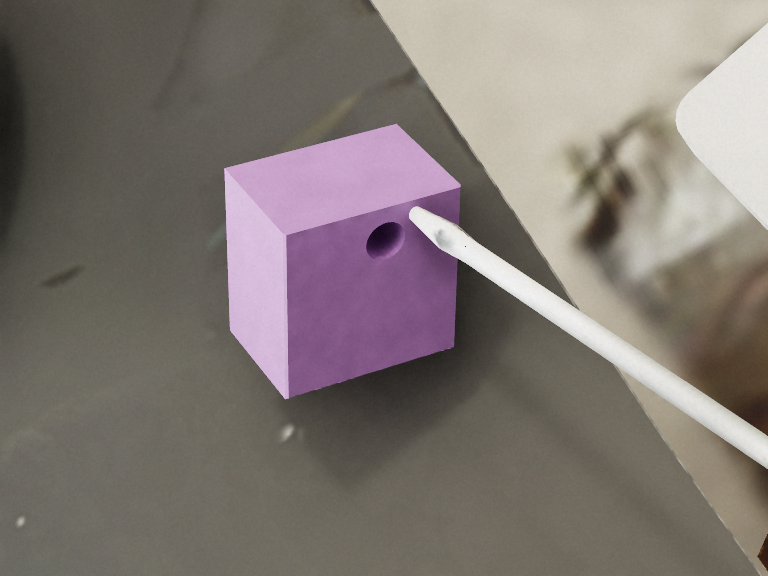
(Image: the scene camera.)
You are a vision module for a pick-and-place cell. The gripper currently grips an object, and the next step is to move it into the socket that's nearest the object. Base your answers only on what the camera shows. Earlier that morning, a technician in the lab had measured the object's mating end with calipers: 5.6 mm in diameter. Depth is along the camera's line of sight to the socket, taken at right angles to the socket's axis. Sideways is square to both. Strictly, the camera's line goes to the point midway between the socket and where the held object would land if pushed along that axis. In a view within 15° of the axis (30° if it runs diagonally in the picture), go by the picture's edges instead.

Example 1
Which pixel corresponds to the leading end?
(415, 213)
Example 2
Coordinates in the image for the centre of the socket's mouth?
(385, 241)
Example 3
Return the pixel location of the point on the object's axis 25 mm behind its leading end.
(490, 264)
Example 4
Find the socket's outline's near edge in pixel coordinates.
(374, 229)
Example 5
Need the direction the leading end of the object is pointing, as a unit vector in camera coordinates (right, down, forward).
[-0.55, -0.40, 0.73]
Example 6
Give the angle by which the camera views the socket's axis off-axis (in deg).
42.9
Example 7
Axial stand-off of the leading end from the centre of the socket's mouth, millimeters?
1.2 mm
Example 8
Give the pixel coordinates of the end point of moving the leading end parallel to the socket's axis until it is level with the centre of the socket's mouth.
(412, 210)
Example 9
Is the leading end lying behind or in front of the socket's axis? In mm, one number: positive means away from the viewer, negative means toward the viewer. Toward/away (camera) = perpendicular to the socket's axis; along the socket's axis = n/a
-0.9
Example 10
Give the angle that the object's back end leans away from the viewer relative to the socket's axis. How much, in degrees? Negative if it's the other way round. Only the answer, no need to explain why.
-0.8
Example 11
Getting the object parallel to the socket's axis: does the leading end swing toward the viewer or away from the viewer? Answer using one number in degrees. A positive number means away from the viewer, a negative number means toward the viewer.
-0.8
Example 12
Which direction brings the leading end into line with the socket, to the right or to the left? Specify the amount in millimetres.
7.9 mm left
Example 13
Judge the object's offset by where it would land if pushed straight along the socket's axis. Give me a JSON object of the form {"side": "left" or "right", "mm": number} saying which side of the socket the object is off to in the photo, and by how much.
{"side": "right", "mm": 7.9}
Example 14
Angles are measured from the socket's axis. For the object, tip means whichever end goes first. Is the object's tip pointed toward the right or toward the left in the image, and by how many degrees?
Toward the left, 7.5°
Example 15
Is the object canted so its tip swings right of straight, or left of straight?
Left
